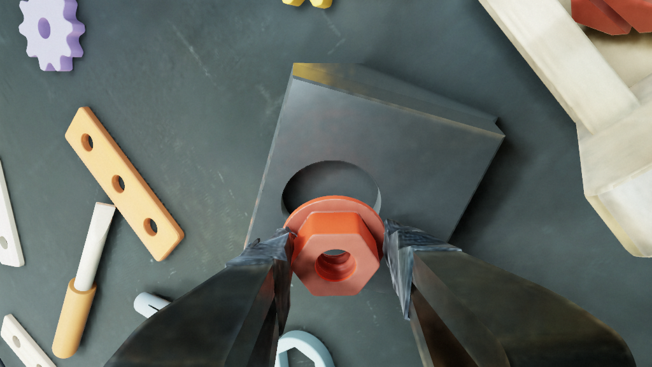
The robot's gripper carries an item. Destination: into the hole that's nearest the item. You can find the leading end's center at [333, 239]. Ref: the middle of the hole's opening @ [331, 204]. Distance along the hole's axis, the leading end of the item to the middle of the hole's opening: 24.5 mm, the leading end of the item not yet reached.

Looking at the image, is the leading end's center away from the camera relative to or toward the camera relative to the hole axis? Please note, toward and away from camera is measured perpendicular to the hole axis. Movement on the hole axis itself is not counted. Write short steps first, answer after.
Leading end at [333, 239], hole at [331, 204]
Gap along the axis ≈ 24.5 mm
Pushed straight in, it lands at [330, 199]
Its miss has a component of 5.5 px toward the camera
Scale that way ≈ 2.24 px/mm
Offset = 5.5 / 2.24 = 2.5 mm
Answer: Toward

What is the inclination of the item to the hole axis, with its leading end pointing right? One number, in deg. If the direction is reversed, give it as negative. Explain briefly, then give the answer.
Leading end at [333, 239]
10 mm back along its center line: [335, 258]
If it were straight, that would be at [335, 259]
The difference has a component of 0.2 px left
At about 3.24 px/mm, that's 0.2 / 3.24 = 0.1 mm
Its tail end leans asin(0.1 / 10) = 1° that way, so its leading end points right
Answer: 1

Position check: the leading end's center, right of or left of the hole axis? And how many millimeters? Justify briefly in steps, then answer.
Leading end at [333, 239], hole at [331, 204]
Gap along the axis ≈ 24.5 mm
Pushed straight in, it lands at [330, 199]
Its miss has a component of 0.4 px left
Scale that way ≈ 2.67 px/mm
Offset = 0.4 / 2.67 = 0.1 mm
Answer: Left, 0.1 mm

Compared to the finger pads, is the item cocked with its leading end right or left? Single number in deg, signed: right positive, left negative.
1
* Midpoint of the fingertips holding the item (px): [339, 233]
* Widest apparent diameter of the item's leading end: 105 px
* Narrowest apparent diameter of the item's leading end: 85 px
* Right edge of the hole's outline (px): [381, 200]
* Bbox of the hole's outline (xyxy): [281, 160, 380, 244]
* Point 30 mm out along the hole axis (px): [335, 255]
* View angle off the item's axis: 37°
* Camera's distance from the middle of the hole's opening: 17.4 cm
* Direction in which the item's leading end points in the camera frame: [-0.03, -0.49, 0.87]
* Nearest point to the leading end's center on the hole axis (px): [334, 245]
